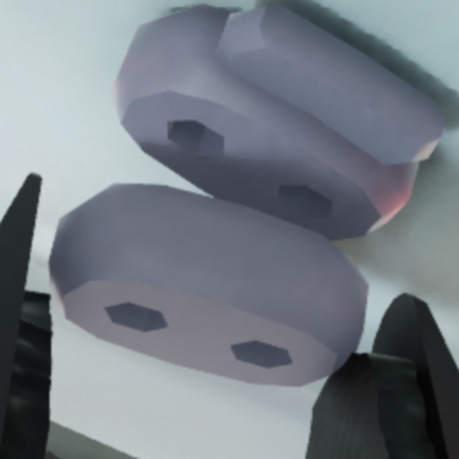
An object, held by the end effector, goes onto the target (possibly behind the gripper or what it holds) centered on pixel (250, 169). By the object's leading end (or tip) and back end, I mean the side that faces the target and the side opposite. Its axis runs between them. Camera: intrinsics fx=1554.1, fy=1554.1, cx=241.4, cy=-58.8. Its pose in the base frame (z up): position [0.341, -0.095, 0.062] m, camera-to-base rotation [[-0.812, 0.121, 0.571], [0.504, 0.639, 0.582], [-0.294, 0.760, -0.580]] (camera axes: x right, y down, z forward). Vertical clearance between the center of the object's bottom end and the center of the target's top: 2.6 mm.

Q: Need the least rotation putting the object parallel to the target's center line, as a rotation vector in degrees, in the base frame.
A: [4, 7, 0]
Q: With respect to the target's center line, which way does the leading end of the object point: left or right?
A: left
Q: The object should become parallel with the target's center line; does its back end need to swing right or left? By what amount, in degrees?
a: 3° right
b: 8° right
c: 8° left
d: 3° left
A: c
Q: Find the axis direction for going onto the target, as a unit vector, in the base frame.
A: [0.00, 0.00, -1.00]
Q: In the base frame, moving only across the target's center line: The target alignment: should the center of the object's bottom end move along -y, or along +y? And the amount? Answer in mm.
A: -y, 5 mm
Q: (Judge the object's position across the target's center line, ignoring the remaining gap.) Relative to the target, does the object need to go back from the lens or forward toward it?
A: Forward toward the lens, 7 mm.
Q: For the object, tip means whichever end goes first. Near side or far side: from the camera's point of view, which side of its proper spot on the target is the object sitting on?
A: Far side
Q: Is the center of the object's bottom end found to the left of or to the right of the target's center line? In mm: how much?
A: left, 1 mm
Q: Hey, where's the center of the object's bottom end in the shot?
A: (217, 239)
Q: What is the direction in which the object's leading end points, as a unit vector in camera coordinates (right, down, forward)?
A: [0.16, -0.79, 0.60]
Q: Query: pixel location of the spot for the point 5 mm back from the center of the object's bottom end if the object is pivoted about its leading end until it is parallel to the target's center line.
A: (195, 303)
